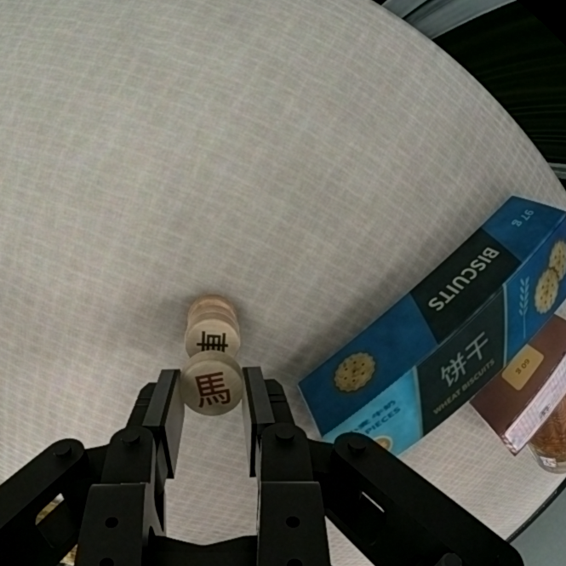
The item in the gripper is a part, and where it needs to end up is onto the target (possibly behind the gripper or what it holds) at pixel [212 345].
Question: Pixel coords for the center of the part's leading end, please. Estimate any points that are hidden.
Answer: [212, 377]

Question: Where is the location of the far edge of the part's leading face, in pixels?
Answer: [211, 402]

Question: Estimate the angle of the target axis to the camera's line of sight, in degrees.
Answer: 26

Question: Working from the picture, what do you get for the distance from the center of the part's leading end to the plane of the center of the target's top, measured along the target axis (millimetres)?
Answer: 18

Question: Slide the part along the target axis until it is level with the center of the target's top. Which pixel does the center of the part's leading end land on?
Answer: [212, 356]

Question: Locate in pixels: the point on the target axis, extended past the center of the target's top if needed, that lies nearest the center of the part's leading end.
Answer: [211, 364]

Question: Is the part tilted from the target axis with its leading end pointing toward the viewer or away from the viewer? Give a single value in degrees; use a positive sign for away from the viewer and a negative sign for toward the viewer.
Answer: 2

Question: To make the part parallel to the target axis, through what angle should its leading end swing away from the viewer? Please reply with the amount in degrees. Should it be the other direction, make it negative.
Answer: -2

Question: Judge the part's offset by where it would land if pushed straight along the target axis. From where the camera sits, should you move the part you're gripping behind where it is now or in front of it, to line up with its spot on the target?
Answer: In front

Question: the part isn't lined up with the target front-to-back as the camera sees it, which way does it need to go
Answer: forward, toward the camera
